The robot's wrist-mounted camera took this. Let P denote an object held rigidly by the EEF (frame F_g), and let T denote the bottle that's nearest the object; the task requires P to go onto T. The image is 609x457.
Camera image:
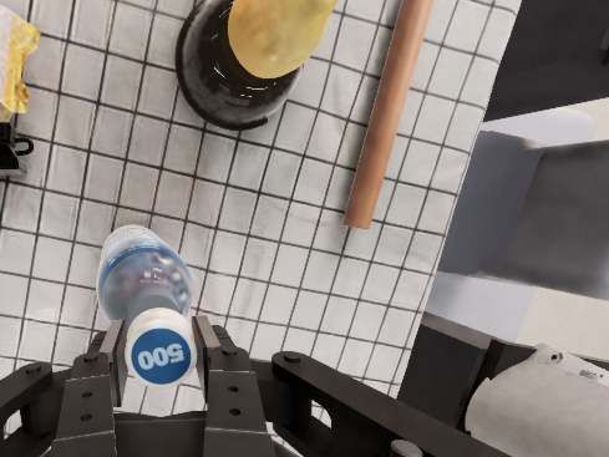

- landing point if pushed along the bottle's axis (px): [156, 328]

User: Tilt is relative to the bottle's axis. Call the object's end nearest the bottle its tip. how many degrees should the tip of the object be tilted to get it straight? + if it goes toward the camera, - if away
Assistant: +4°

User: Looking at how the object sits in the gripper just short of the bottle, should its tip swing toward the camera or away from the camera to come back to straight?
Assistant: Its tip should swing 4° toward the camera.

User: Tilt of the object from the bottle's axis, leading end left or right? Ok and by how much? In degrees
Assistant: 6° right
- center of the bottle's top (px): [155, 318]
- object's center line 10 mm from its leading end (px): [160, 349]

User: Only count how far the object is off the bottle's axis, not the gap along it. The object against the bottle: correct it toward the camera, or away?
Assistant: toward the camera

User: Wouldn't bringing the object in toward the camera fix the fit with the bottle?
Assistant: Yes
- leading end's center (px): [160, 340]
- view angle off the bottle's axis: 22°
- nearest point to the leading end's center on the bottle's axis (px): [159, 330]
